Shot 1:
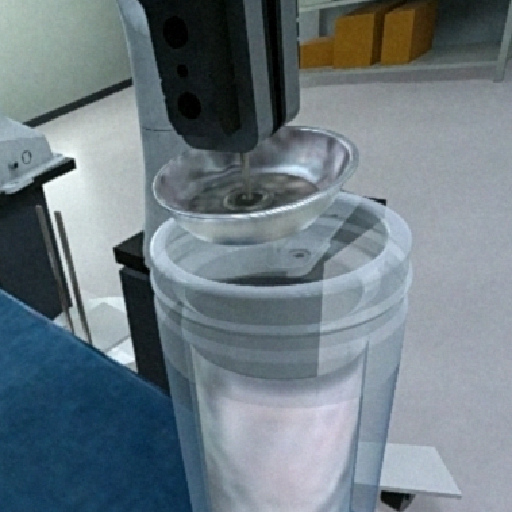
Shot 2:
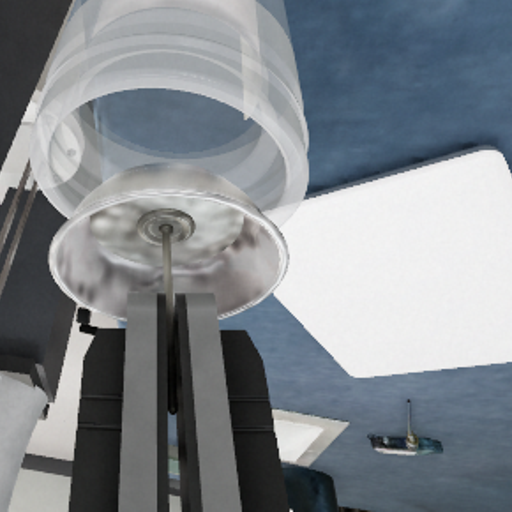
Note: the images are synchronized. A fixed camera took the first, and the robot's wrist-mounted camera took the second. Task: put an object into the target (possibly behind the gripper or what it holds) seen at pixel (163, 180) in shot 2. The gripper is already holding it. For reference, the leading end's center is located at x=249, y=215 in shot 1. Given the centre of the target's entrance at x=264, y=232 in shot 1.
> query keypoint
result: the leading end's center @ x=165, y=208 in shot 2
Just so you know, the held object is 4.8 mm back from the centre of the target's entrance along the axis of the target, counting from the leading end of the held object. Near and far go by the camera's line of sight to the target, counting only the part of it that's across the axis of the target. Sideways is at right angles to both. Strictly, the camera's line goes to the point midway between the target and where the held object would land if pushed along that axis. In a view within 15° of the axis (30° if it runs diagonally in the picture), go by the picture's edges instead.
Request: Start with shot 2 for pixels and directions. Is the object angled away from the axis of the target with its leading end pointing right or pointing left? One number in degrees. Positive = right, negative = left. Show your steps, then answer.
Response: Leading end at x=165, y=208
30 mm back along its center line: x=170, y=345
If it were straight, that would be at x=149, y=346
The difference has a component of 20.5 px right
At about 5.68 px/mm, that's 20.5 / 5.68 = 3.6 mm
Its back end leans asin(3.6 / 30) = 7° that way, so its leading end points left
=> -7
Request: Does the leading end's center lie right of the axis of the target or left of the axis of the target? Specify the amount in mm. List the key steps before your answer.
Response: Leading end at x=165, y=208, target at x=163, y=180
Gap along the axis ≈ 4.8 mm
Pushed straight in, it lands at x=167, y=191
Its miss has a component of 5.5 px right
Scale that way ≈ 4.47 px/mm
Offset = 5.5 / 4.47 = 1.2 mm
=> 1.2 mm right
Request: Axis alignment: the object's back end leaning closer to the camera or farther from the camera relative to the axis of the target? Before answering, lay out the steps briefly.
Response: Leading end at x=165, y=208
30 mm back along its center line: x=170, y=345
If it were straight, that would be at x=149, y=346
The difference has a component of 2.4 px closer to the camera
At about 2.46 px/mm, that's 2.4 / 2.46 = 1.0 mm
Its back end leans asin(1.0 / 30) = 2° that way, so its leading end points farther from the camera
=> closer
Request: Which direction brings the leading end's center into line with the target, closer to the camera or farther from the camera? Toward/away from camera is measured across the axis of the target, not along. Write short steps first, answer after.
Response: Shot 2: leading end at x=165, y=208, target at x=163, y=180
Shot 1: leading end at x=249, y=215, target at x=264, y=232
Let g be the gap along the axis, d the offset away from shot 2's camera, and s the offset to the right in shot 2
s ≈ 1.2 mm
In shot 2 it looks 5.9 mm out along the axis: 0.78 g + 0.63 d = 5.9
In shot 1 it looks -3.6 mm across the axis (right is positive): -0.79 d - 0.61 s = -3.6
Solving: g = 4.6 mm, d = 3.6 mm
=> closer
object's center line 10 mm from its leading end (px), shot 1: x=246, y=183
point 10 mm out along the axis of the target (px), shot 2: x=158, y=217
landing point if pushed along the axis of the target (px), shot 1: x=250, y=230
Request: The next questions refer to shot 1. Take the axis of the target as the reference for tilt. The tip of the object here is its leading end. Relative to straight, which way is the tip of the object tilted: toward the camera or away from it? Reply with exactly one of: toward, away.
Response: away
